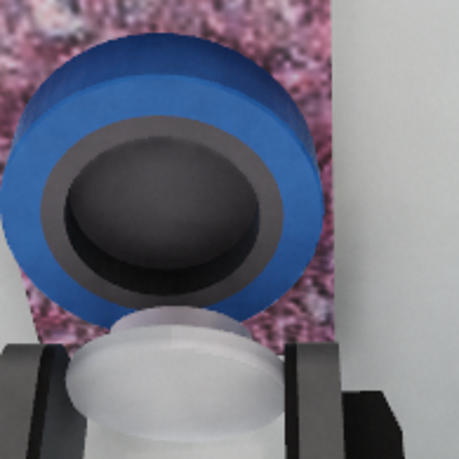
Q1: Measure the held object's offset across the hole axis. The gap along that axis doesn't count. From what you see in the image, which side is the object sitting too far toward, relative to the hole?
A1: The right
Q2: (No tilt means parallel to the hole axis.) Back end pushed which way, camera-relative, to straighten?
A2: Toward the camera.
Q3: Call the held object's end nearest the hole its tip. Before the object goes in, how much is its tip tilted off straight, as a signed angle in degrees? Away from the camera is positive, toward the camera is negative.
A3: -19.8°
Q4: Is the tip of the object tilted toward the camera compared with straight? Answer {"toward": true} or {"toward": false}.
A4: {"toward": true}
